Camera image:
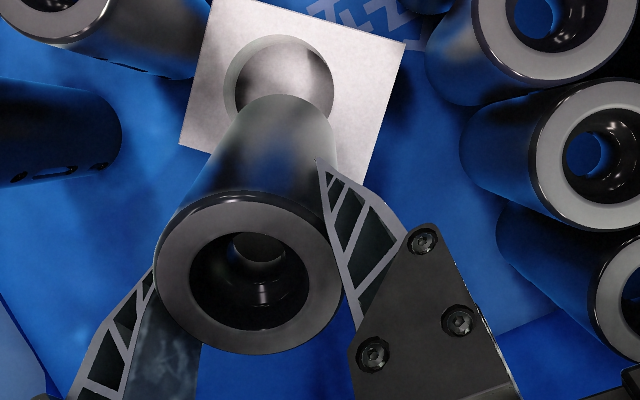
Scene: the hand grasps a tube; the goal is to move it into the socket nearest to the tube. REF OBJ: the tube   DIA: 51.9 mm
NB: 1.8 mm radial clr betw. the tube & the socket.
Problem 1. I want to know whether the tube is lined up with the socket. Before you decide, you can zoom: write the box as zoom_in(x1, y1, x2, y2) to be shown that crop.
zoom_in(120, 0, 470, 350)
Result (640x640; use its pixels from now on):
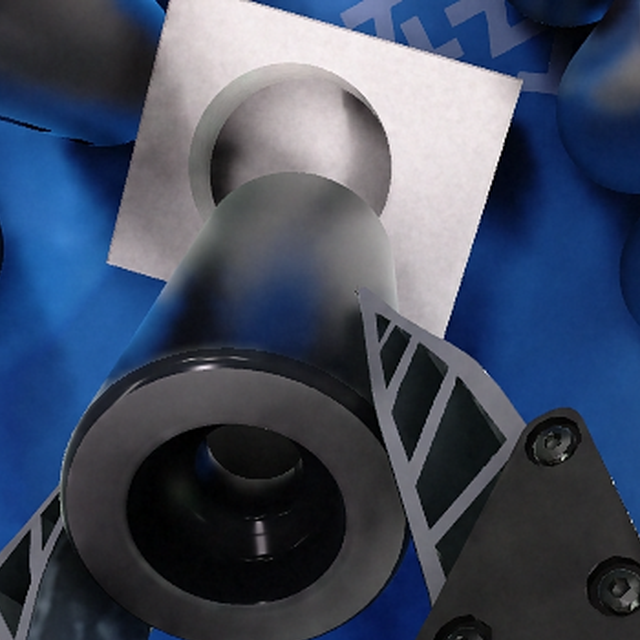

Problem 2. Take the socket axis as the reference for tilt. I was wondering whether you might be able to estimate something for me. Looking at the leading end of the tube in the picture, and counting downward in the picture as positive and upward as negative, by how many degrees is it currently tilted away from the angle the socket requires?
-17°

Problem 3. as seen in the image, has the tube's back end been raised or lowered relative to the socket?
it's been lowered.

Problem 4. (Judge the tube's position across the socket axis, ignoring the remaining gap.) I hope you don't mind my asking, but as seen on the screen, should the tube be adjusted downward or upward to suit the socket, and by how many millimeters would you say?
Upward, 26.6 mm

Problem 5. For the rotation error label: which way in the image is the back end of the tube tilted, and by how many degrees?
Right, 4°

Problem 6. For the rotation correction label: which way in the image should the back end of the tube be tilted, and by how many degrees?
Left, 4°

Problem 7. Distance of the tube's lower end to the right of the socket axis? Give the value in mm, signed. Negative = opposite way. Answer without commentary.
2.9

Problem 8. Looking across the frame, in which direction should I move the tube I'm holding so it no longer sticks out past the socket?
To the left.

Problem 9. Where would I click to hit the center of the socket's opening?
(289, 169)

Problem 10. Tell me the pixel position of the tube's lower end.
(295, 269)

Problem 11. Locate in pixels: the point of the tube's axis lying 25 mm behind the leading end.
(287, 303)

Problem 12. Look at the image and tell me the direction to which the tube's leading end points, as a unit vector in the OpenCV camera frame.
[0.00, -0.43, 0.90]

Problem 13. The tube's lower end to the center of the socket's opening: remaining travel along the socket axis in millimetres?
Can't tell exactly from nearly end-on: probably 1 to 25 mm. A side view would help.

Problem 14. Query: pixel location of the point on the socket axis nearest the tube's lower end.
(283, 166)

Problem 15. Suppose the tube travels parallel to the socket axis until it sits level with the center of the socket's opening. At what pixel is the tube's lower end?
(301, 268)
